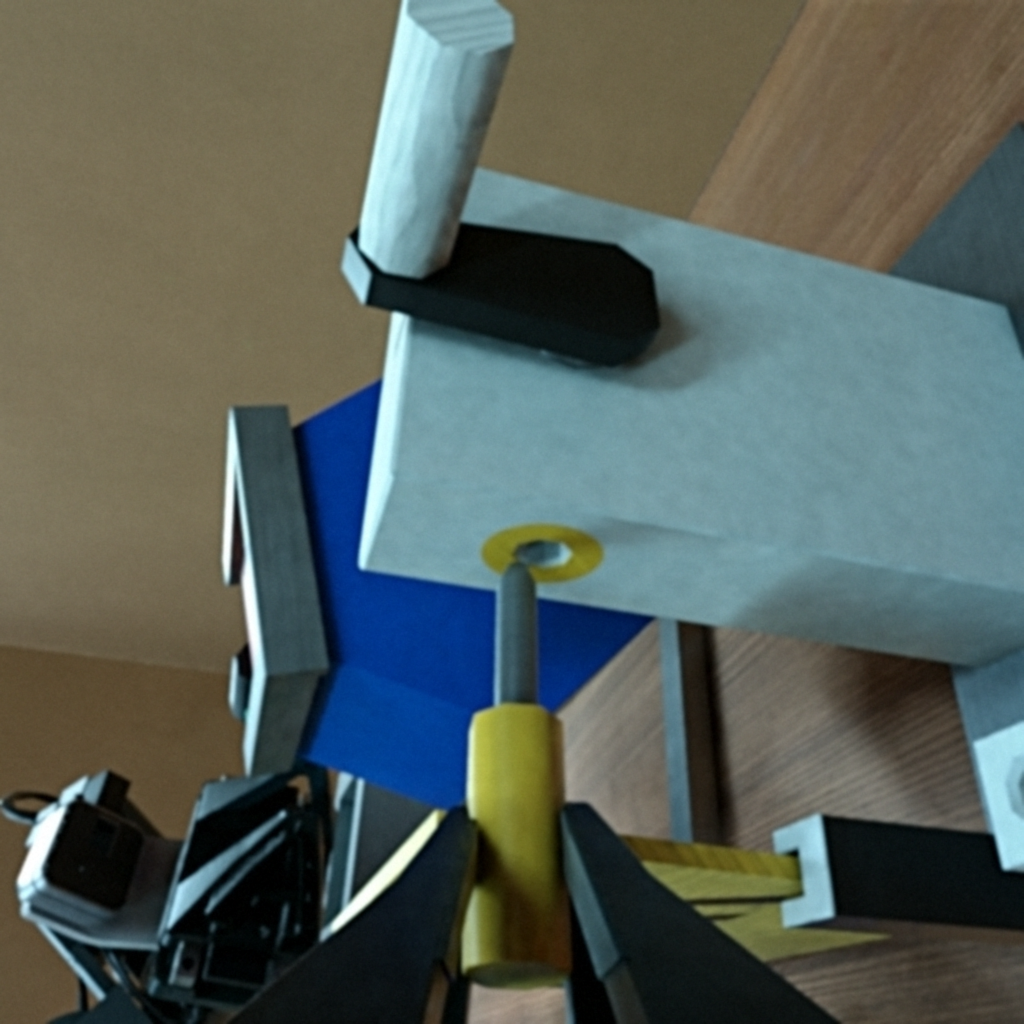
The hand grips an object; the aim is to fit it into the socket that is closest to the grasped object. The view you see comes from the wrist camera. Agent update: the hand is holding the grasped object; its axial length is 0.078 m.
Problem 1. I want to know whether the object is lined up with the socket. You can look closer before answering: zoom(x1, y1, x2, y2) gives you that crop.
zoom(380, 430, 600, 650)
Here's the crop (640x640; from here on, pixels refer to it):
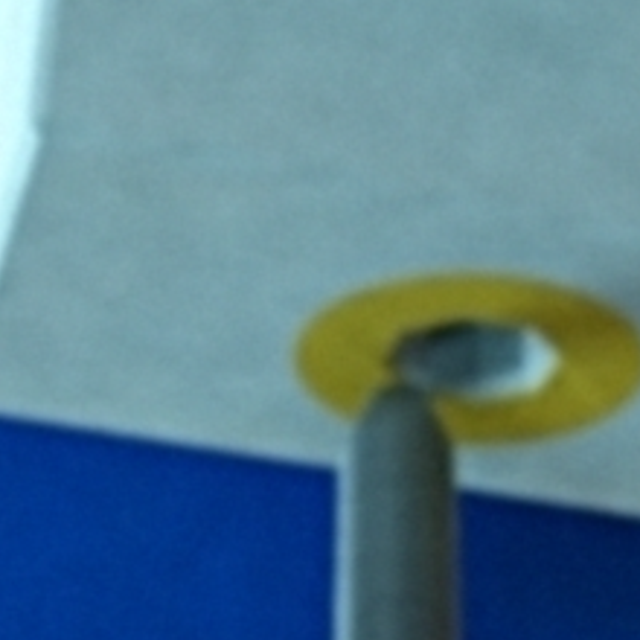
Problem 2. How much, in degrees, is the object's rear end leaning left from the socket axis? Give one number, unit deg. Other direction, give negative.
-1
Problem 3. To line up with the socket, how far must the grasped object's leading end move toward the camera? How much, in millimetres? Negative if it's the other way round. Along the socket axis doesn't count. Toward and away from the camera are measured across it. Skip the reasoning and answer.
-2
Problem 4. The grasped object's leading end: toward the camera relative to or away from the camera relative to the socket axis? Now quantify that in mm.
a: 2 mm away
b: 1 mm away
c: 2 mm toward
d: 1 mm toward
c
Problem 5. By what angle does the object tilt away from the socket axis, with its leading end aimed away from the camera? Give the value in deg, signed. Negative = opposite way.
9
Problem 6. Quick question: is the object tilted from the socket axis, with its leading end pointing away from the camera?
yes
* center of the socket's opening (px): (471, 364)
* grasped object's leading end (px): (399, 397)
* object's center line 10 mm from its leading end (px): (398, 513)
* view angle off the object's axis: 52°
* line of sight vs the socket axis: 61°
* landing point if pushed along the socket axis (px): (400, 350)
